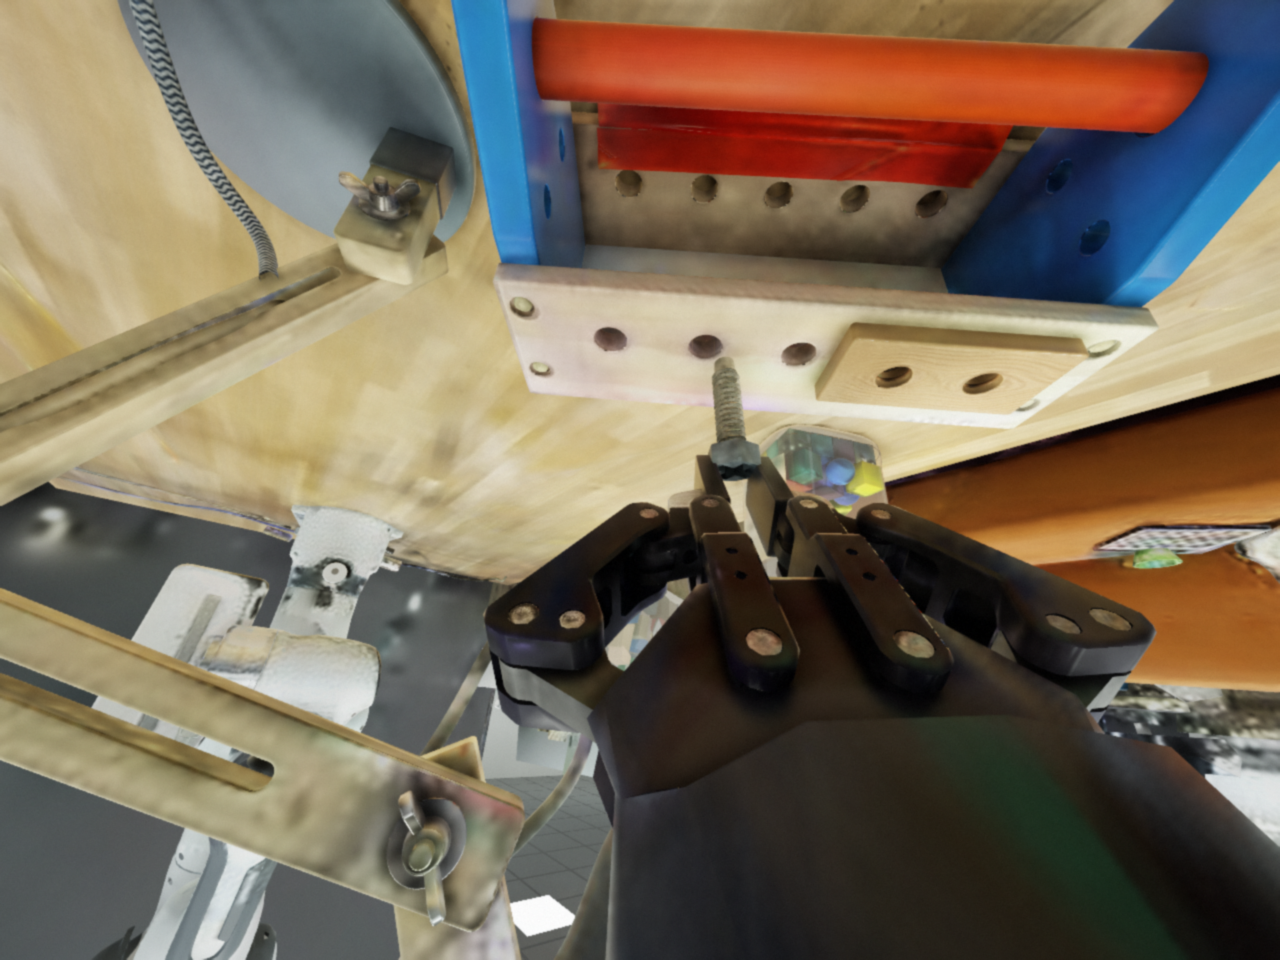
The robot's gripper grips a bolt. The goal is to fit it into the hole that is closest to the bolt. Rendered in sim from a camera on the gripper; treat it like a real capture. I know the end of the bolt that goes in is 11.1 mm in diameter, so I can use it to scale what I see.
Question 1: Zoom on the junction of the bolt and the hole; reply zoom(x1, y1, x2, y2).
zoom(640, 320, 780, 460)
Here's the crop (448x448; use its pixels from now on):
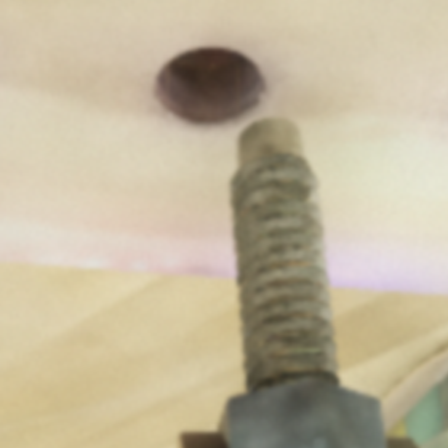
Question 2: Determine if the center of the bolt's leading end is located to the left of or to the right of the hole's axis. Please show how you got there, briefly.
Leading end at [269, 135], hole at [208, 87]
Gap along the axis ≈ 6.8 mm
Pushed straight in, it lands at [268, 95]
Its miss has a component of 60.5 px to the right
Scale that way ≈ 7.57 px/mm
Offset = 60.5 / 7.57 = 8.0 mm
Answer: Right
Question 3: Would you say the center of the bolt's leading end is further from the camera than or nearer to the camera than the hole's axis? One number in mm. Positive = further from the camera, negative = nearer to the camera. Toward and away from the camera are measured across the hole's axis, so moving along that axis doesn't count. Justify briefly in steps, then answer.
Leading end at [269, 135], hole at [208, 87]
Gap along the axis ≈ 6.8 mm
Pushed straight in, it lands at [268, 95]
Its miss has a component of 10.8 px further from the camera
Scale that way ≈ 5.25 px/mm
Offset = 10.8 / 5.25 = 2.1 mm
Answer: 2.1
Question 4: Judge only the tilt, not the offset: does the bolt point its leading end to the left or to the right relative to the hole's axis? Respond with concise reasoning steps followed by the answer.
Leading end at [269, 135]
30 mm back along its center line: [286, 332]
If it were straight, that would be at [270, 326]
The difference has a component of 16.3 px to the right
At about 8.27 px/mm, that's 16.3 / 8.27 = 2.0 mm
Its back end leans asin(2.0 / 30) = 4° that way, so its leading end points to the left
Answer: Left
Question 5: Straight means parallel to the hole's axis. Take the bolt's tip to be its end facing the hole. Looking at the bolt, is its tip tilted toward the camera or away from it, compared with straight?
toward
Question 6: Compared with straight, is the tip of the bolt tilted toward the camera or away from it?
The tip is tilted 3° toward the camera.
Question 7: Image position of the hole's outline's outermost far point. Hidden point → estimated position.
[209, 124]
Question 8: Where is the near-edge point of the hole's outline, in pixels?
[207, 48]
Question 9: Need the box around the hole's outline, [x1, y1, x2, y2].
[155, 49, 262, 123]
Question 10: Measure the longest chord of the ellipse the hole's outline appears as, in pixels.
107 px
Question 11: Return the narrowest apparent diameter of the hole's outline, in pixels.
75 px
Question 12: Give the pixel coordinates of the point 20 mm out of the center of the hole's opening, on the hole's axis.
[206, 208]
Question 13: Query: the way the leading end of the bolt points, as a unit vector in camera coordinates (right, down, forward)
[0.00, -0.92, 0.40]
